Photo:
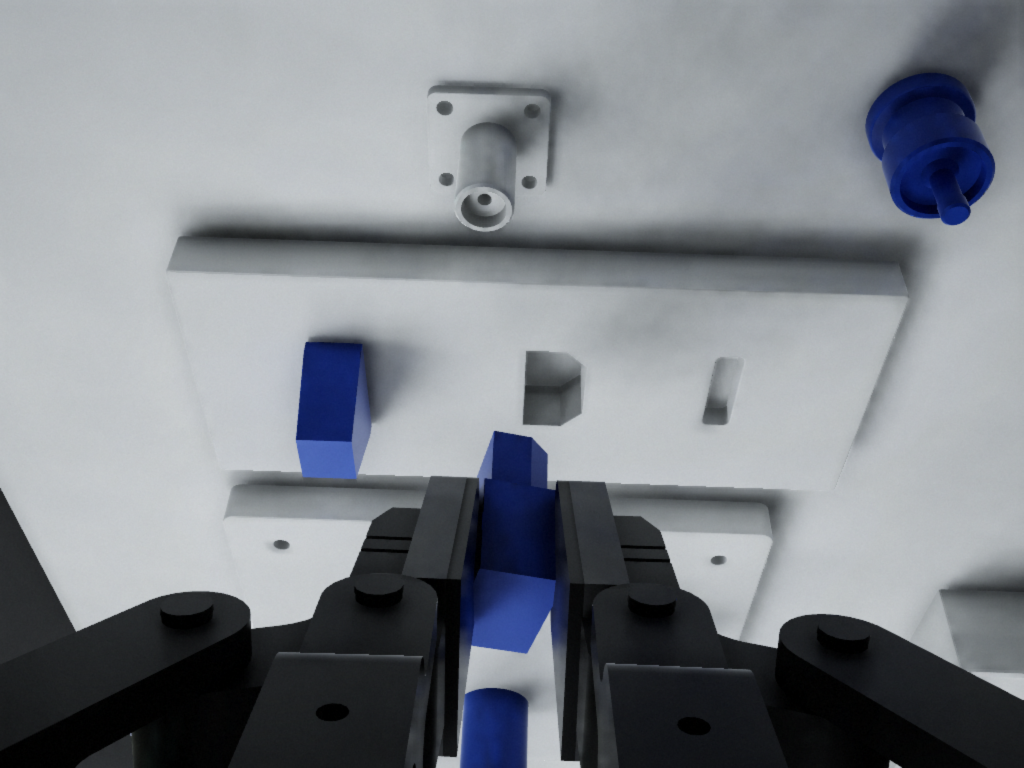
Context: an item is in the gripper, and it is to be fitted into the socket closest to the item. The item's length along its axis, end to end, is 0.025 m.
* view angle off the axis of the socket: 48 degrees

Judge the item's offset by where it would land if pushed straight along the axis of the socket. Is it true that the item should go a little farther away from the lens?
Yes

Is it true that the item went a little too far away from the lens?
No

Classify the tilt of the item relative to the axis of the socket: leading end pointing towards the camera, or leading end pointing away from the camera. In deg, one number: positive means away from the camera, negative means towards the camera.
-1
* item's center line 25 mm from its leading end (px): (504, 611)
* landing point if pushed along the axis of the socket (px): (513, 374)
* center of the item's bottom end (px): (509, 470)
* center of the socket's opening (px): (554, 390)
